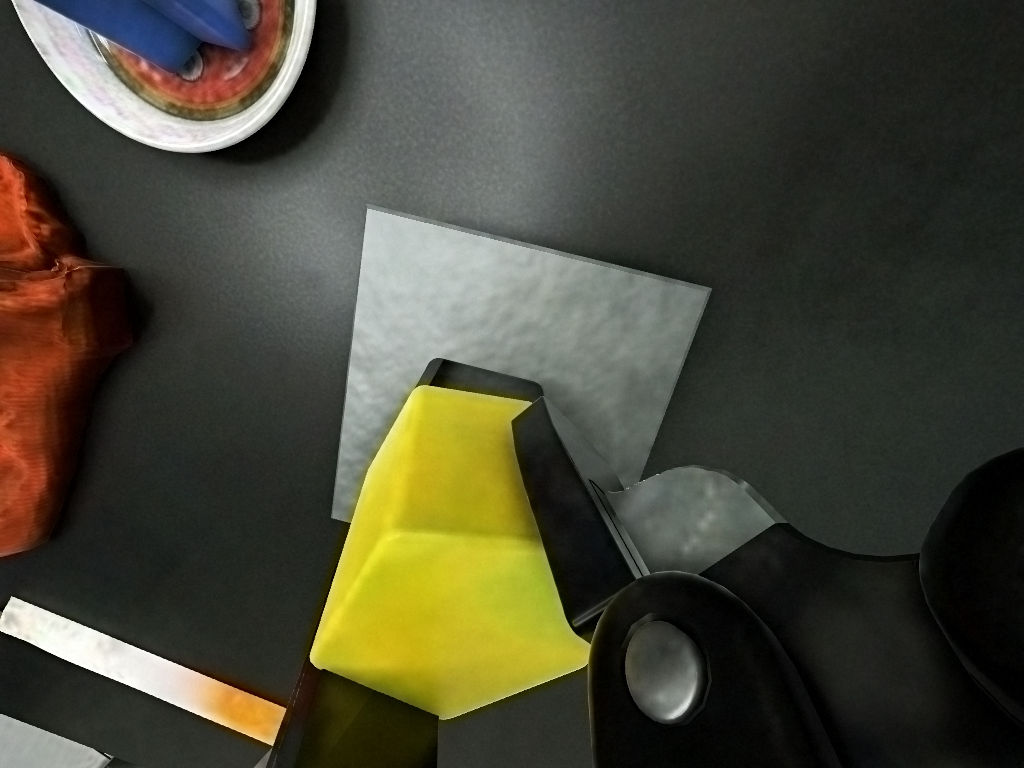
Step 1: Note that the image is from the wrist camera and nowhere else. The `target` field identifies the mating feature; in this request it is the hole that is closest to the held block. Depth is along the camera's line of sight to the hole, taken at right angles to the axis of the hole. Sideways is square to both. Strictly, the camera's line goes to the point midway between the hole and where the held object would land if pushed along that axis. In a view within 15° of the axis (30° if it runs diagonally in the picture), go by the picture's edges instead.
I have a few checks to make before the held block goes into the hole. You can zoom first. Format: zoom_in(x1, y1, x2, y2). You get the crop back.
zoom_in(240, 200, 760, 720)
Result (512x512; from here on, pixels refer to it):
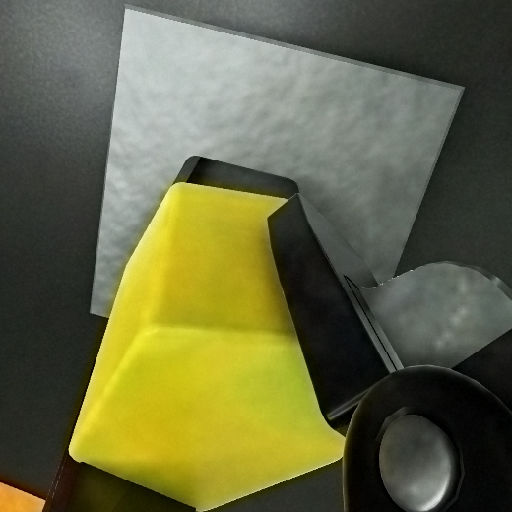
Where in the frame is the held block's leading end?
(219, 256)
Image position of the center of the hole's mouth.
(228, 235)
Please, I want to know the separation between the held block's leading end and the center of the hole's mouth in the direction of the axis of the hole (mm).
12
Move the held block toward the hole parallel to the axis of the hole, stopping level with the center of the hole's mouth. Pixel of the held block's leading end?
(229, 234)
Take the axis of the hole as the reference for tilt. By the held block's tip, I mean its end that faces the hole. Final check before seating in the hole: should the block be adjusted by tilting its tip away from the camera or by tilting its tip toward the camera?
It should be adjusted by tilting its tip 3° away from the camera.
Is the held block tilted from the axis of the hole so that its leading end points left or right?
left
